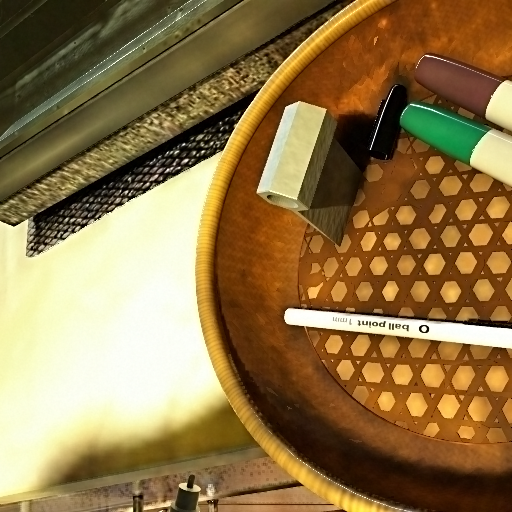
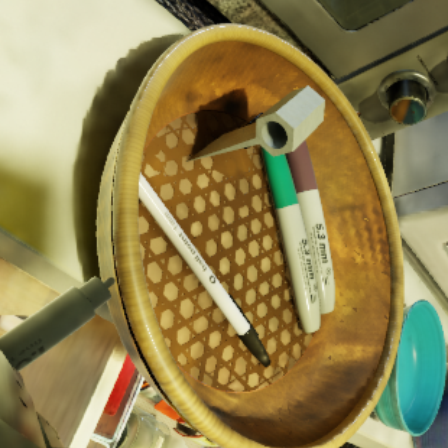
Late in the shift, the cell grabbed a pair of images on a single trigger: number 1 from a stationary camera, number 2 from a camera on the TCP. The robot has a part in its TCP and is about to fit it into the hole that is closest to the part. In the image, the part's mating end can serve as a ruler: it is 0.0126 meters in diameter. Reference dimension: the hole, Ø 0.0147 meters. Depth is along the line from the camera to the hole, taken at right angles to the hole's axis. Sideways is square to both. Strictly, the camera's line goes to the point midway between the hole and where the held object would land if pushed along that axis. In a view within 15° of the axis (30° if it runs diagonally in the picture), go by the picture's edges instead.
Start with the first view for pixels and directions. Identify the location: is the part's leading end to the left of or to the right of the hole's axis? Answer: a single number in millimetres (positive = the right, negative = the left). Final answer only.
+0.5
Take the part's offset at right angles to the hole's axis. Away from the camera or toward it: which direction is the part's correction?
Away from the camera.
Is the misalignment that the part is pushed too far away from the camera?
No
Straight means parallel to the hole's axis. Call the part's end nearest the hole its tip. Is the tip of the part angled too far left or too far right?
Too far left
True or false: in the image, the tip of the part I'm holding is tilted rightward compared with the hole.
False
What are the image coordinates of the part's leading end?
[192, 474]
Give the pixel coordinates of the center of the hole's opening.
[282, 201]
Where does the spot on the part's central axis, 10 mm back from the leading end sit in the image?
[187, 498]
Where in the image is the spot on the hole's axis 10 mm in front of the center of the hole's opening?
[275, 222]
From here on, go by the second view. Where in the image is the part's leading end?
[114, 278]
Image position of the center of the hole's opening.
[274, 135]
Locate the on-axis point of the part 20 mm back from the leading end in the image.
[66, 313]
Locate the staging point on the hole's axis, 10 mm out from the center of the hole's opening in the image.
[265, 143]
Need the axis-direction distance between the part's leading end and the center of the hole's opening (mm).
120.3
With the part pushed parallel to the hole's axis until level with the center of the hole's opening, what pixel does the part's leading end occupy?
[281, 138]
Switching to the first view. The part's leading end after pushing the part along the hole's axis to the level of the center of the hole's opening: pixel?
[284, 199]
